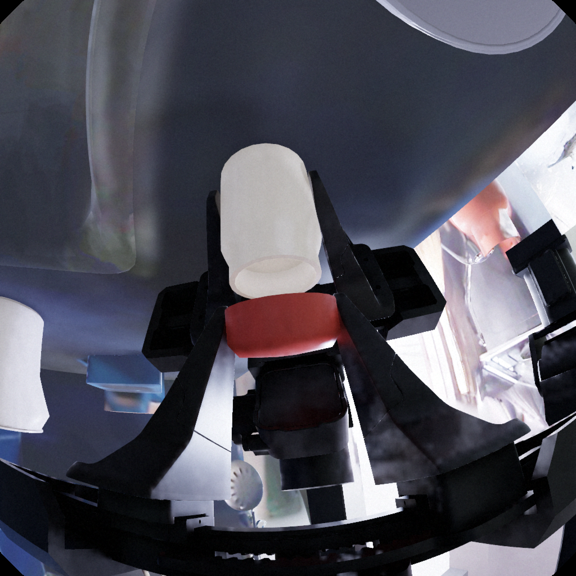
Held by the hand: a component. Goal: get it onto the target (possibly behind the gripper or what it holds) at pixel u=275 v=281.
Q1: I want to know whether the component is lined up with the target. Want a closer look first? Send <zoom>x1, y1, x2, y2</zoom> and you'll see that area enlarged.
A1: <zoom>170, 220, 350, 400</zoom>
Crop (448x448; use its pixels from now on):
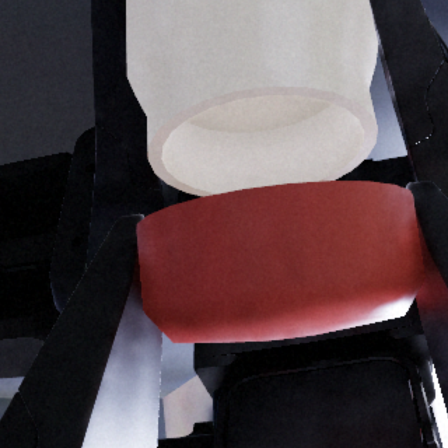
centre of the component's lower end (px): [275, 218]
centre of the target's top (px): [263, 152]
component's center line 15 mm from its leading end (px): [287, 317]
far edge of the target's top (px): [269, 198]
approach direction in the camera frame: [-0.13, -0.89, 0.44]
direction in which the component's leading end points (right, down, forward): [-0.12, -0.96, 0.26]
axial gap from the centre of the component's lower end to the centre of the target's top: 8 mm
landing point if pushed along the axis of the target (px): [269, 171]

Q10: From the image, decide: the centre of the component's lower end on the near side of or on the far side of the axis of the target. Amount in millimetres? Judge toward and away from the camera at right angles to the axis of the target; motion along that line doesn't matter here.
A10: far side, 7 mm

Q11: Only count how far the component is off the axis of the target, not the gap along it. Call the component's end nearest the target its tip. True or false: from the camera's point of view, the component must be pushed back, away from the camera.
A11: False

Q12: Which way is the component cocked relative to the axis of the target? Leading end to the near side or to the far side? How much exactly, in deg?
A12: near side, 11°

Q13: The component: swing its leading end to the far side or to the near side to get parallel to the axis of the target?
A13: far side
